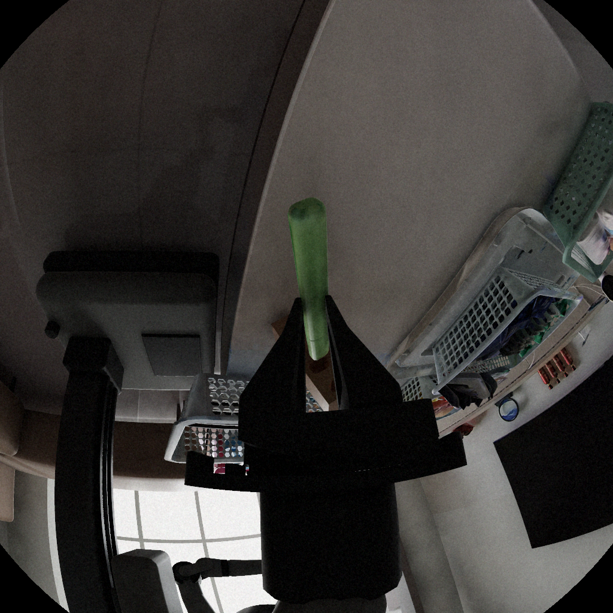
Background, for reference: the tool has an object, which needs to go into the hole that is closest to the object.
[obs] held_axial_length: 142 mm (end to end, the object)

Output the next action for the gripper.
Swing the object's tail end 6 degrees to the far side, pivoting on its leading end. Then guide it straight in.

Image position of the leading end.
[319, 354]

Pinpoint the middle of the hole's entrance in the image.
[319, 365]

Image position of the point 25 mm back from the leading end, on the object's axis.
[318, 340]

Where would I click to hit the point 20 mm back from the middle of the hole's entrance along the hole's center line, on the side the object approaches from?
[319, 353]

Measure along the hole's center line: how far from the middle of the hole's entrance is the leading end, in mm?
19.7 mm

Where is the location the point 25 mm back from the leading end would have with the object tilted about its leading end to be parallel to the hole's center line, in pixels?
[318, 337]

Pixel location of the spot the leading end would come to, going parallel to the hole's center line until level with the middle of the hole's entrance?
[319, 365]
